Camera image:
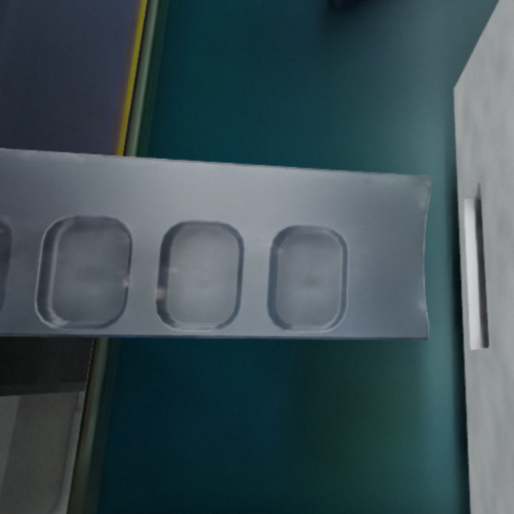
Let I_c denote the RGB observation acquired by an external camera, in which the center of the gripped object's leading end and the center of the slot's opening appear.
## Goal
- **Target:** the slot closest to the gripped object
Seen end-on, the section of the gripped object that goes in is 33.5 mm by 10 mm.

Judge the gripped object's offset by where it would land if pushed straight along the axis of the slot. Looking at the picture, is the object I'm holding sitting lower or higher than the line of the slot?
higher

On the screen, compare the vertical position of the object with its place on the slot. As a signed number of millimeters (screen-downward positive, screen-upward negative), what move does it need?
+1.5 mm

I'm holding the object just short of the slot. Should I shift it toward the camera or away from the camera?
I should shift it away from the camera.

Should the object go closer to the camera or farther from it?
Farther
